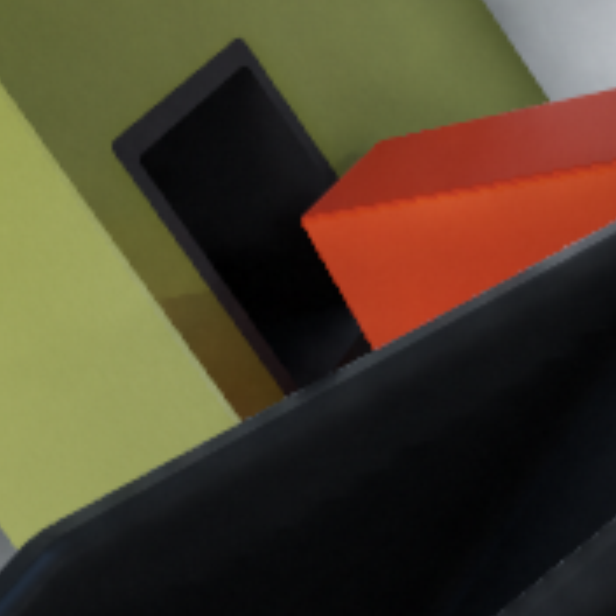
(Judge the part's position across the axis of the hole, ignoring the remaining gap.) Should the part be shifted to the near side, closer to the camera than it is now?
Yes

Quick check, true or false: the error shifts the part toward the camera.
False

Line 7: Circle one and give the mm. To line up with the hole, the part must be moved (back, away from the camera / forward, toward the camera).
Forward, toward the camera, 6.6 mm

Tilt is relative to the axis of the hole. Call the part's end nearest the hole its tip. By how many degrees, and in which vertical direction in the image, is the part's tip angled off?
8.7° up

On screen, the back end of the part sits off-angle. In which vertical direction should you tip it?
Up

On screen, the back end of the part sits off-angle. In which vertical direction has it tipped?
Down

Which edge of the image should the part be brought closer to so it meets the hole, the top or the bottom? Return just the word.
top

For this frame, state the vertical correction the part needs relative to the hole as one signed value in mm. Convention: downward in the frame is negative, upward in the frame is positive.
+10.6 mm

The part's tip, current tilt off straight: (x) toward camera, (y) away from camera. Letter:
y
